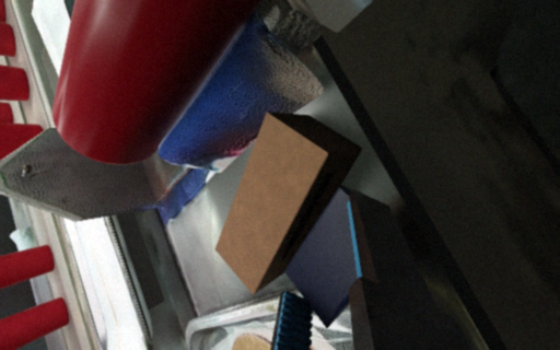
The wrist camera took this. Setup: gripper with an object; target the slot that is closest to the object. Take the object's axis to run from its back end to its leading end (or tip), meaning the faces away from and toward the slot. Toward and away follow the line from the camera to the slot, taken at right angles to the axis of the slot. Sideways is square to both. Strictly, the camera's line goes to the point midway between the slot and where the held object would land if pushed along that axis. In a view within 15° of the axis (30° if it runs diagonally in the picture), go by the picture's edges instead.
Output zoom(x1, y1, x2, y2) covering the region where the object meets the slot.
zoom(210, 110, 430, 330)
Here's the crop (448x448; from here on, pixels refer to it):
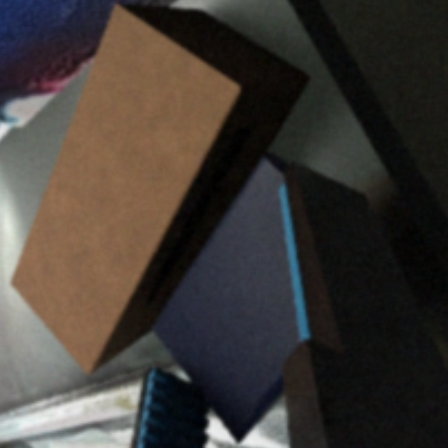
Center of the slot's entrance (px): x=191, y=226
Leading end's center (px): x=203, y=249
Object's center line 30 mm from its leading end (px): x=289, y=345
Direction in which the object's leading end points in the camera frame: [-0.59, -0.61, 0.53]
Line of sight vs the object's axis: 71°
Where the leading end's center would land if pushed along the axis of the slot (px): x=178, y=227
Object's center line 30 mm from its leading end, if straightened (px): x=300, y=335
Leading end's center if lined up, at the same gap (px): x=214, y=246
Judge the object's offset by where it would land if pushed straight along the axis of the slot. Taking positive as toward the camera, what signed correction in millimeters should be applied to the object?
-8 mm
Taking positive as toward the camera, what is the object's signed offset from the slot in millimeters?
+8 mm
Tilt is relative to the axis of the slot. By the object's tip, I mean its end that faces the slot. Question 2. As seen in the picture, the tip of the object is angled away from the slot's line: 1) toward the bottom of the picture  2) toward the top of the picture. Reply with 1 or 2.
2
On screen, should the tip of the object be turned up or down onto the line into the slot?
down
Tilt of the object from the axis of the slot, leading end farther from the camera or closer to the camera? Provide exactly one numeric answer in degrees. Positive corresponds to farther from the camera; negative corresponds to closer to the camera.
5
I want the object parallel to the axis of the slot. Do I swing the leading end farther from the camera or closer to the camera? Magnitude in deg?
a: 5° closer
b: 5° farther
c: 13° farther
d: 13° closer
a
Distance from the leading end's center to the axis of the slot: 8 mm
